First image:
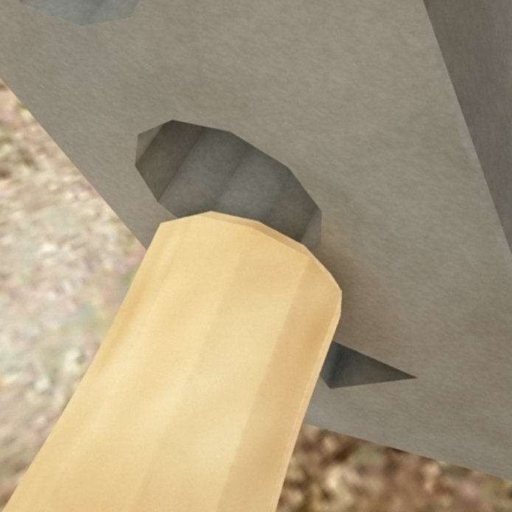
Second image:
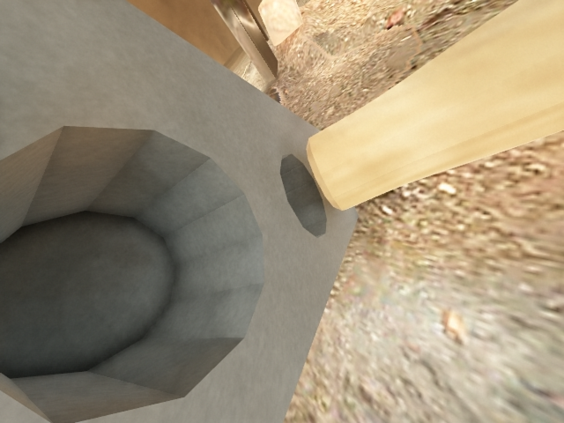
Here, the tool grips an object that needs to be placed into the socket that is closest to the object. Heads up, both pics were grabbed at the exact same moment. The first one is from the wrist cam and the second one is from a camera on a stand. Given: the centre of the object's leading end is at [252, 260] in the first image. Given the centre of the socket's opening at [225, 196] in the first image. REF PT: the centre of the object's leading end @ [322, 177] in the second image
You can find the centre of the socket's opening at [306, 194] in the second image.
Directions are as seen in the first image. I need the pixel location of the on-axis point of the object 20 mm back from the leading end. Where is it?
[204, 374]
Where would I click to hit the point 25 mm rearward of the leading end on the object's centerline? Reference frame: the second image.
[386, 145]
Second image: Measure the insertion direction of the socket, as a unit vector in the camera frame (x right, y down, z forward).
[-0.81, 0.34, 0.49]
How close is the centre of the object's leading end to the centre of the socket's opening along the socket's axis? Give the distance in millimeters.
6.1 mm
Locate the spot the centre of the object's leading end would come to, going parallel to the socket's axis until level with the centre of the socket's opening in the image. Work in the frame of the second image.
[309, 183]
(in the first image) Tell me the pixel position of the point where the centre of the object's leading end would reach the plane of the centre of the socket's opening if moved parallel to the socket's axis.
[267, 231]
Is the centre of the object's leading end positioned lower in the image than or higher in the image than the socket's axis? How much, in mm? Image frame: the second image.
3.6 mm higher
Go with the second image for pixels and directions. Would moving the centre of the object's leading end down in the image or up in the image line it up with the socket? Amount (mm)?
3.6 mm down
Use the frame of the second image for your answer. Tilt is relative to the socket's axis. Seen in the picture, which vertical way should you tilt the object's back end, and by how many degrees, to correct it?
Down, 2°
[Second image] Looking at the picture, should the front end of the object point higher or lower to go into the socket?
higher
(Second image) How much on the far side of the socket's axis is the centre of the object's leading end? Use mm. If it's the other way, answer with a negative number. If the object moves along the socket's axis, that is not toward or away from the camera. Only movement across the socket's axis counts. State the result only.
+9.0
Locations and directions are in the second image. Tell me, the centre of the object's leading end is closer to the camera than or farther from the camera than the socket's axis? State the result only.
Farther
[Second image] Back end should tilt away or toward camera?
toward
